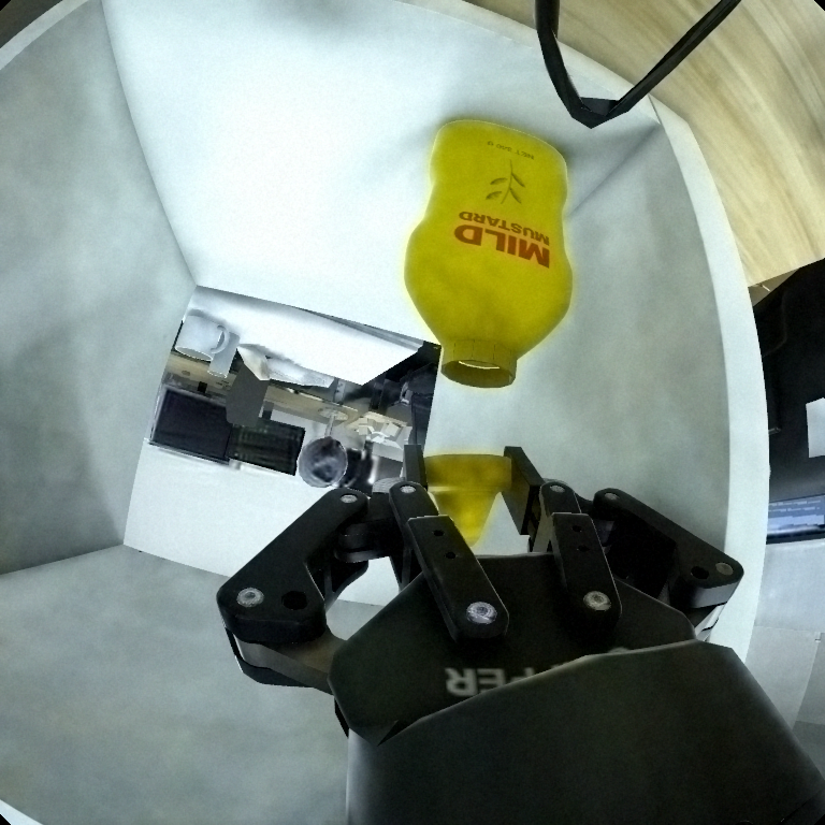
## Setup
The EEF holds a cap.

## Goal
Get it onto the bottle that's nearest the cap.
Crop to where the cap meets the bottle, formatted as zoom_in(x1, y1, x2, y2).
zoom_in(360, 290, 620, 550)
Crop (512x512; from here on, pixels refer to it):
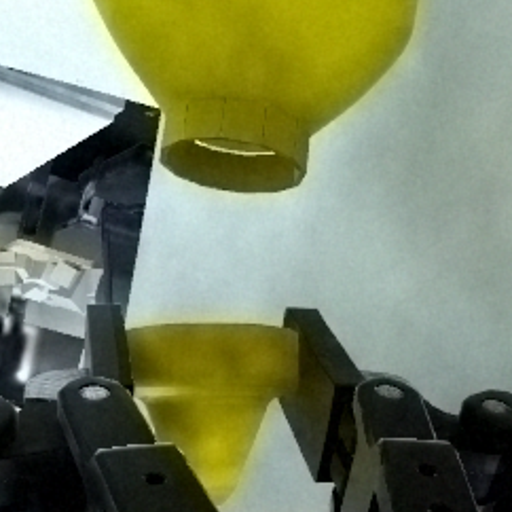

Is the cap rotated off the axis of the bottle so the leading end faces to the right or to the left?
Left

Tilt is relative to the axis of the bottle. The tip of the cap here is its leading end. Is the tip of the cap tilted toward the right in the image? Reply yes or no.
no
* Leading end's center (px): (206, 336)
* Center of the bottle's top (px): (231, 168)
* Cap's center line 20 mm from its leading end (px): (206, 432)
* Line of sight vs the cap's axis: 82°
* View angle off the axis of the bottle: 69°
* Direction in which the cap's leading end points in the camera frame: [0.02, -0.97, 0.26]
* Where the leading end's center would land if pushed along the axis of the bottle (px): (230, 172)
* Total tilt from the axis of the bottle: 9°
